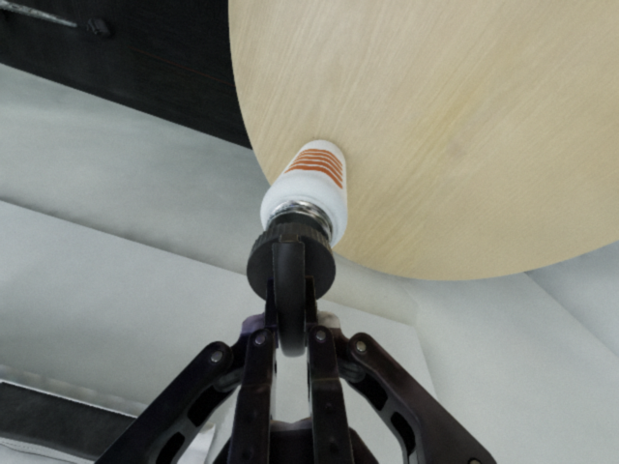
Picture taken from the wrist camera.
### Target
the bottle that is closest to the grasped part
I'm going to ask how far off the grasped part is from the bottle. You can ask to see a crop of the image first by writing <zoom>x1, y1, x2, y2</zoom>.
<zoom>180, 210, 390, 420</zoom>
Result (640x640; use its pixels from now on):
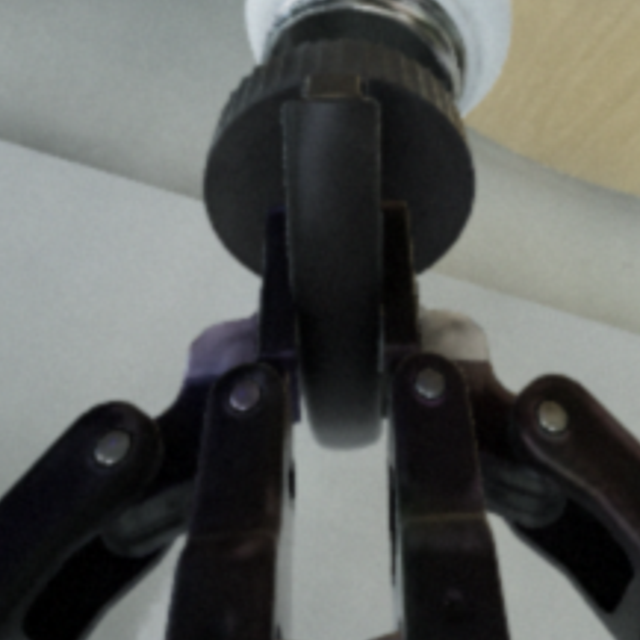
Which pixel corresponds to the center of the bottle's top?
[355, 92]
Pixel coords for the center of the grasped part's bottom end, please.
[342, 151]
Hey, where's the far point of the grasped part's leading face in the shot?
[315, 246]
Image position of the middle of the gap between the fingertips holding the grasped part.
[340, 232]
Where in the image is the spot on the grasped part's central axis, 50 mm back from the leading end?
[341, 285]
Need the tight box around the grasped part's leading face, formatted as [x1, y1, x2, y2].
[215, 37, 464, 247]
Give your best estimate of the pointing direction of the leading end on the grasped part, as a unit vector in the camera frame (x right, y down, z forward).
[-0.07, -0.44, 0.90]
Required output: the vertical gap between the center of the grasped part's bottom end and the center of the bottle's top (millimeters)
16 mm
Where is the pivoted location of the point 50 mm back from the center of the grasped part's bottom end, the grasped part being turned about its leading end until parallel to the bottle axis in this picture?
[294, 304]
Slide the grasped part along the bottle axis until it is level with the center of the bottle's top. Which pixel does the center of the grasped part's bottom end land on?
[353, 116]
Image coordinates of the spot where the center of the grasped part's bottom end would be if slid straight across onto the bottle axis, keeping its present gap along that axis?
[344, 126]
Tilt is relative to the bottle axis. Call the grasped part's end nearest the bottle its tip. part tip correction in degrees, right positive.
9.2
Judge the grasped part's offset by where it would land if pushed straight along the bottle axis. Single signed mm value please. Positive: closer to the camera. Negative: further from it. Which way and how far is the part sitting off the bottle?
-9
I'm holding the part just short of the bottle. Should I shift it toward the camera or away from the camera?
I should shift it toward the camera.
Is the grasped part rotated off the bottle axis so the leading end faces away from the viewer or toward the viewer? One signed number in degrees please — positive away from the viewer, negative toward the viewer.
10.3
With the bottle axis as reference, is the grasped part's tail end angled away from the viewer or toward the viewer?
toward
